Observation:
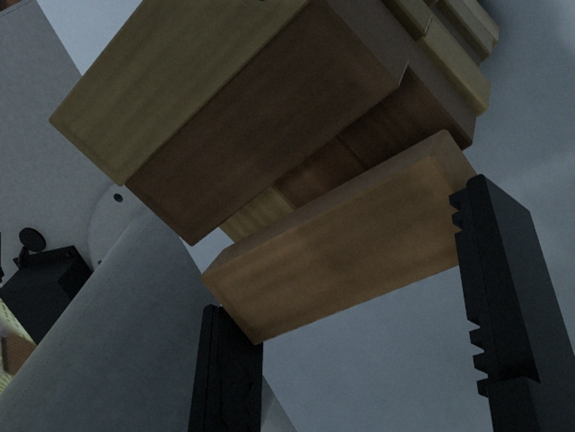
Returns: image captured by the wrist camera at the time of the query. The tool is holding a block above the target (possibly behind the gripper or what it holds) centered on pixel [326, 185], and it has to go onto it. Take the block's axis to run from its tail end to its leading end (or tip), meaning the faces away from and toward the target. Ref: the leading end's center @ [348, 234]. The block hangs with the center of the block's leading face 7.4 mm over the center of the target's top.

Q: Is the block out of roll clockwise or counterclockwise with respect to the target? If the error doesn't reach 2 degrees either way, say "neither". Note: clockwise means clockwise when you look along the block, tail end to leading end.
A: Clockwise
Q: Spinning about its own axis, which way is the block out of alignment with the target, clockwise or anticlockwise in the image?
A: It's out clockwise.
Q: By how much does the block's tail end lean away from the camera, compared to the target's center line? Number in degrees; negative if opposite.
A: -1
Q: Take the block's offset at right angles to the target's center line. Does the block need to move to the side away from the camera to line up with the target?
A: No
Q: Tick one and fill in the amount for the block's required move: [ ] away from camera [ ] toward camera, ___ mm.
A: Toward camera, 5 mm
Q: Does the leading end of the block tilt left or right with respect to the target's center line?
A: Right
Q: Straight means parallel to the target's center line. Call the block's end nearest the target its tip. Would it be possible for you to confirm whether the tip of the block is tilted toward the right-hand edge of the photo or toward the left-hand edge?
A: It is tilted toward the right-hand edge.
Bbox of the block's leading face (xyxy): [223, 126, 506, 313]
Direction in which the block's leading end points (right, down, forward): [0.39, -0.50, 0.77]
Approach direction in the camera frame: [0.29, -0.56, 0.77]
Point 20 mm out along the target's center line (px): [302, 236]
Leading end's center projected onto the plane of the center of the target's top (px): [354, 215]
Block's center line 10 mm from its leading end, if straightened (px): [337, 261]
